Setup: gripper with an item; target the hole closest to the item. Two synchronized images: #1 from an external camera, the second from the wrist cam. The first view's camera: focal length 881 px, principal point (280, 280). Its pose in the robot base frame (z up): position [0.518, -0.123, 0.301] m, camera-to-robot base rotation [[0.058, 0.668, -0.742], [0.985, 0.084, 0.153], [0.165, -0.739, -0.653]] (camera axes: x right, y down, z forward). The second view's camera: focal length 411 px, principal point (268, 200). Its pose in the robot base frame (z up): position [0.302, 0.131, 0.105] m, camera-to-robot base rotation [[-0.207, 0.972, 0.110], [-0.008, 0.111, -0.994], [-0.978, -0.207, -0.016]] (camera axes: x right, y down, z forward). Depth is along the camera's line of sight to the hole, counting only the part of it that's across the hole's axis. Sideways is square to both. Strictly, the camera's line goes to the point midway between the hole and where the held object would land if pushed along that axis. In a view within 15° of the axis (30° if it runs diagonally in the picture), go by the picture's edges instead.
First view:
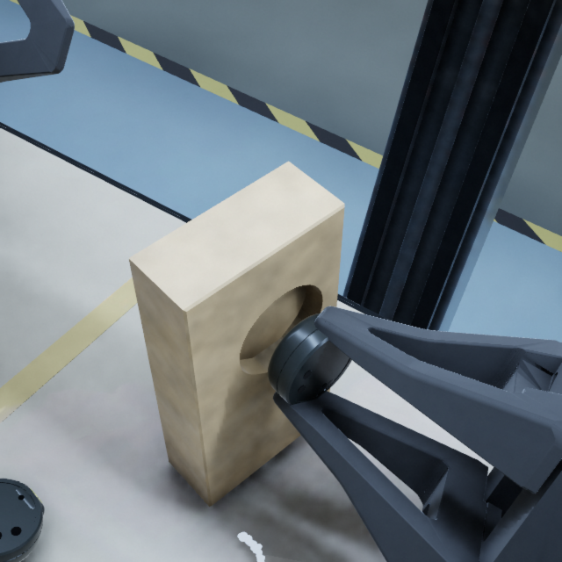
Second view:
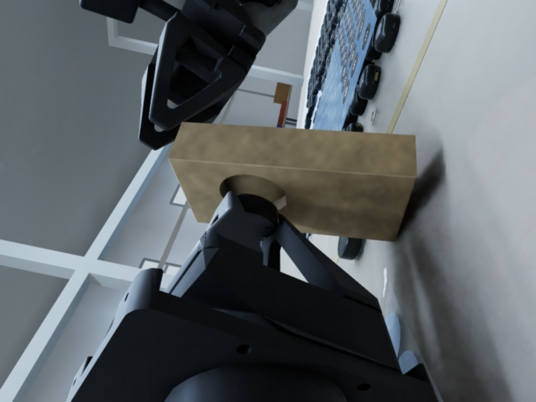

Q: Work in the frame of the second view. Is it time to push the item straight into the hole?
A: Yes. It's lined up and straight, so guide it straight in.
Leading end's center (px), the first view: (296, 343)
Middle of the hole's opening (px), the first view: (282, 331)
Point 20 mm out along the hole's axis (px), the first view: (326, 370)
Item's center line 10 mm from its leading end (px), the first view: (318, 364)
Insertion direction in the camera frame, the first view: [-0.67, -0.57, 0.48]
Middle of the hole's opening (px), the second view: (253, 195)
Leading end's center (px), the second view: (251, 205)
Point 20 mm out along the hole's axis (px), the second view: (245, 228)
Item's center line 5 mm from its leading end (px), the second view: (250, 213)
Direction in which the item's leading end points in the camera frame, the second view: [0.16, -0.83, 0.54]
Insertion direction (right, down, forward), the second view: [0.17, -0.82, 0.54]
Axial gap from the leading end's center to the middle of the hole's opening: 6.3 mm
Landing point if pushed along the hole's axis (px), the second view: (254, 195)
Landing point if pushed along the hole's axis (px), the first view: (282, 331)
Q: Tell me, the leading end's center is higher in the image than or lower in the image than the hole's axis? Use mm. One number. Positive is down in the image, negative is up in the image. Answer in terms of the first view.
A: +0.1
